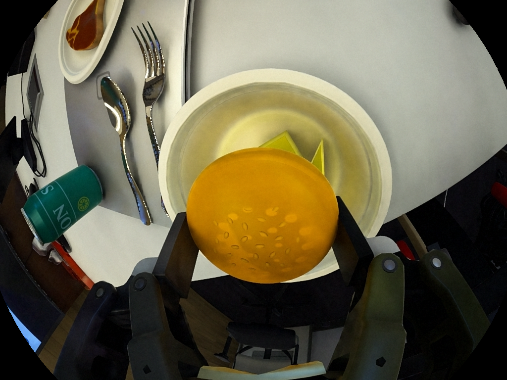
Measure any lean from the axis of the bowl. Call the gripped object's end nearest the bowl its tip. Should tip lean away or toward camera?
toward
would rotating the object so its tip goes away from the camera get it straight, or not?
no
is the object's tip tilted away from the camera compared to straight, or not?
yes
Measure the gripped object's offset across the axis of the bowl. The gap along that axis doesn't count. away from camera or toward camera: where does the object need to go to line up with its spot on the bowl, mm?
away from camera, 9.8 mm
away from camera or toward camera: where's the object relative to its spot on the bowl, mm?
toward camera, 9.8 mm
